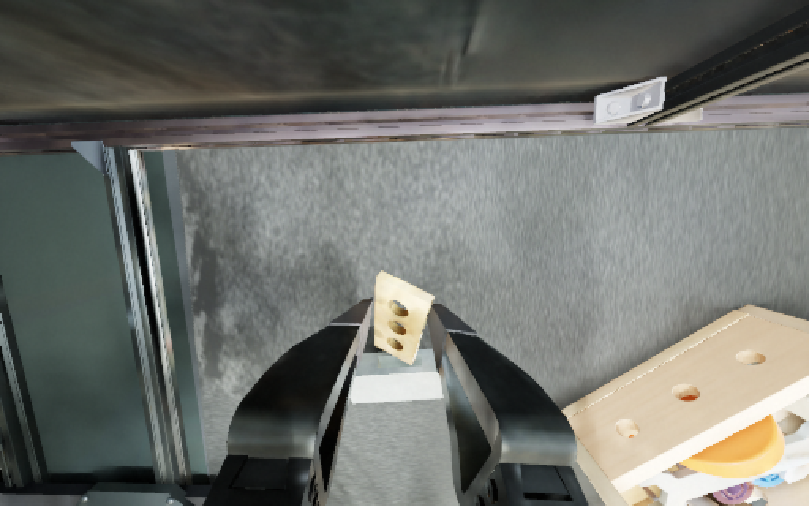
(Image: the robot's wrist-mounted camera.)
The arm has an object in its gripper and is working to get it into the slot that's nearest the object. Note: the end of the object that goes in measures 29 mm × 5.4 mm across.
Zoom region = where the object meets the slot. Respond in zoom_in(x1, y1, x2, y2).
zoom_in(320, 260, 490, 430)
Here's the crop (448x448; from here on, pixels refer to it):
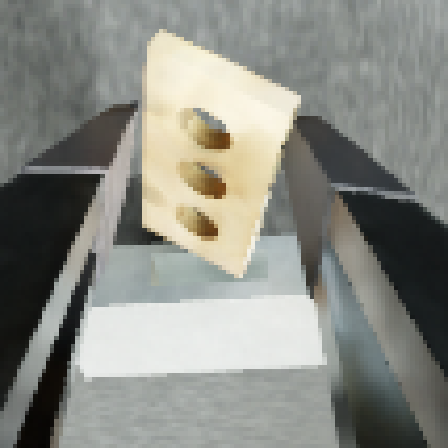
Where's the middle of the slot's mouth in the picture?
[208, 266]
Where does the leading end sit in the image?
[195, 242]
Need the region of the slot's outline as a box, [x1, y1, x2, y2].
[149, 247, 267, 286]
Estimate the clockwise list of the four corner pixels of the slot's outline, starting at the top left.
[151, 254], [265, 247], [267, 279], [149, 286]
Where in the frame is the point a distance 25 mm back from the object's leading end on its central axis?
[203, 193]
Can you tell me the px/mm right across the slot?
3.6
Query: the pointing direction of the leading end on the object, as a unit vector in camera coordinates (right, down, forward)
[-0.10, 0.71, 0.70]
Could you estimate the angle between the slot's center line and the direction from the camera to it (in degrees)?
28°
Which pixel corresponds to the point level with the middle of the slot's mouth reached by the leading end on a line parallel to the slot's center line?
[204, 285]
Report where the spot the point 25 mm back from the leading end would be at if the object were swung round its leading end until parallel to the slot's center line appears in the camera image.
[182, 188]
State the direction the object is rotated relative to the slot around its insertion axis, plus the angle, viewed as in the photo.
clockwise, 28°
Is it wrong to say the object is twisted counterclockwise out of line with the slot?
Yes
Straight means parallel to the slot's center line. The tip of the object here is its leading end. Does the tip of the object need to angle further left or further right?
Further right
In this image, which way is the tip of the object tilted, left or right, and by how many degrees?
Left, 10 degrees
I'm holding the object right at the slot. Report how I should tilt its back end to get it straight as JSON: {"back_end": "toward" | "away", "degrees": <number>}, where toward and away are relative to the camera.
{"back_end": "away", "degrees": 6}
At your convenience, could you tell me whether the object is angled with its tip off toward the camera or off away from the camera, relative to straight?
Away
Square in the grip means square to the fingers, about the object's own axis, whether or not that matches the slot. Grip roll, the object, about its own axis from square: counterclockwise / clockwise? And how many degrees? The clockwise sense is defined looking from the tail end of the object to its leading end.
clockwise, 25°
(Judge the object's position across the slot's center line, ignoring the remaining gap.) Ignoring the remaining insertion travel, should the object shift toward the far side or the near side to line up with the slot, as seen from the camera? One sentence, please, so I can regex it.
It should shift toward the far side.
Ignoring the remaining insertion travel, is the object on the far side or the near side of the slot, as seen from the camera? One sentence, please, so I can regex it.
It is on the near side.
